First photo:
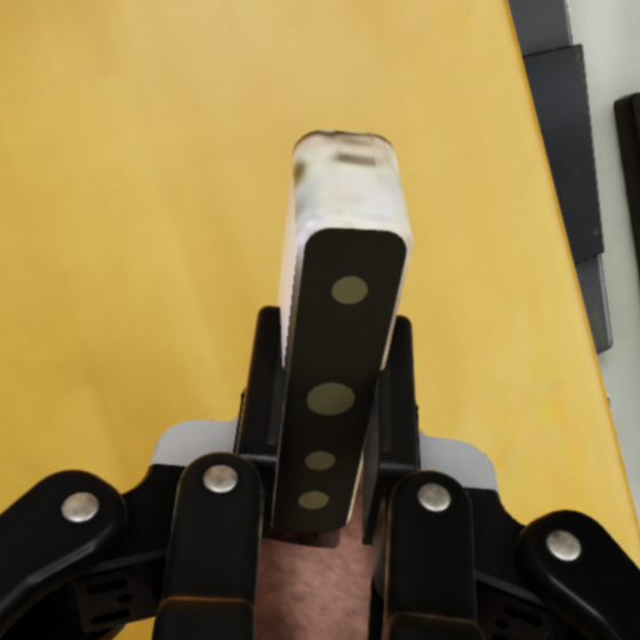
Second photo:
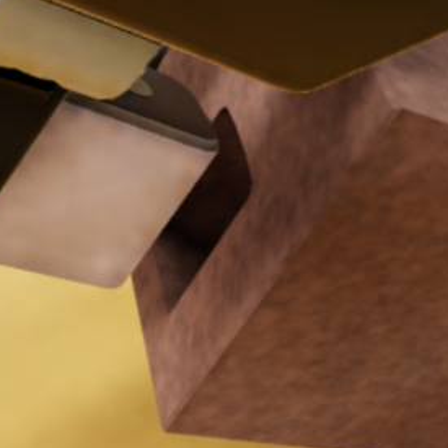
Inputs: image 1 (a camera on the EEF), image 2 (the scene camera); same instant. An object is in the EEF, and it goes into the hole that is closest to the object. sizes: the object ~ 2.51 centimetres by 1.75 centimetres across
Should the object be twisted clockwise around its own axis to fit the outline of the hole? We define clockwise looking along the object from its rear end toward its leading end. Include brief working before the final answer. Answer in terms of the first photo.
Across its leading end, its midline runs from (270, 485) to (337, 485)
Matched to the hole, that would run from (270, 482) to (337, 489)
So it's rolled about 7° counterclockwise
Answer: Yes
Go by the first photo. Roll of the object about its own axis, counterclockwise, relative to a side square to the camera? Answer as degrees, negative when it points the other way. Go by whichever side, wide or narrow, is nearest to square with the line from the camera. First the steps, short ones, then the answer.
Across its leading end, its midline runs from (270, 485) to (337, 485)
Square to the camera, that would run from (271, 480) to (337, 490)
So it's rolled about 10° counterclockwise
Answer: 10
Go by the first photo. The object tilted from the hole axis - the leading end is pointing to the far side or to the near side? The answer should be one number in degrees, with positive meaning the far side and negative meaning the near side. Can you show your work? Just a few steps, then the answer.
If it were straight, the object would be seen about 45° from end-on
It's seen about 36° from end-on
Its rear end leans 45 - 36 = 9° to the near side, so its leading end points to the far side
Answer: 9
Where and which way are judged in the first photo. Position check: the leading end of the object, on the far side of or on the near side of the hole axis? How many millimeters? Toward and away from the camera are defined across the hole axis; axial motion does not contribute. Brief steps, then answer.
The first photo: leading end at (304, 485), hole at (300, 498)
The second photo: leading end at (162, 186), hole at (197, 207)
Let g be the gap along the axis, d the offset away from the first photo's camera, and s the offset to the right in the first photo
s ≈ 0.0 mm
In the first photo it looks 2.9 mm out along the axis: 0.69 g + 0.72 d = 2.9
In the second photo it looks -1.7 mm across the axis (down is positive): 0.68 d - 0.73 s = -1.7
Solving: g = 6.8 mm, d = -2.5 mm
Answer: 2.5 mm to the near side
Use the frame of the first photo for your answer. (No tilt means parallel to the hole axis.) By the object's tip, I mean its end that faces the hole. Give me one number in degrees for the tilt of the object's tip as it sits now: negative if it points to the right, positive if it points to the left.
-4°
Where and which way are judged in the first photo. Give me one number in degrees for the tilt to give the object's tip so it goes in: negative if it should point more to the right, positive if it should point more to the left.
+4°
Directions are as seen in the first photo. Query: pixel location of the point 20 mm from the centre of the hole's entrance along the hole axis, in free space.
(319, 433)
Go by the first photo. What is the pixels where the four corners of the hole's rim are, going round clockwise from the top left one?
(265, 450), (341, 464), (339, 551), (254, 537)
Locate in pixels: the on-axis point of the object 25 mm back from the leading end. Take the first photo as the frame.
(316, 410)
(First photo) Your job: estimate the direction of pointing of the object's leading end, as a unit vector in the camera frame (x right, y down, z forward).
[-0.13, 0.73, 0.67]
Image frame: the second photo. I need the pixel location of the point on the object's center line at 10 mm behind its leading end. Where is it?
(100, 166)
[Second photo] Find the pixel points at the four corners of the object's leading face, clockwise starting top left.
(192, 86), (231, 148), (131, 288), (101, 220)
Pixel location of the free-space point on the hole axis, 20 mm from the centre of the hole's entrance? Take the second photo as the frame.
(62, 175)
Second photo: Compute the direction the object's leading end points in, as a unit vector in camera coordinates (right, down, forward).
[0.70, 0.25, 0.67]
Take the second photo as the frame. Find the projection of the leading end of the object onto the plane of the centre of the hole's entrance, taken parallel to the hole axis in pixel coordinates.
(205, 197)
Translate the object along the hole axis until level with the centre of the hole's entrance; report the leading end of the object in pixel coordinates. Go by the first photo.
(298, 506)
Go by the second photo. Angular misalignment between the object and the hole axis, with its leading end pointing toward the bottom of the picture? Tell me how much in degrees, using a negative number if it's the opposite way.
3
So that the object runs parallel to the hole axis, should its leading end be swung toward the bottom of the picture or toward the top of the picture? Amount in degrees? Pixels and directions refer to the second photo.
3 degrees up
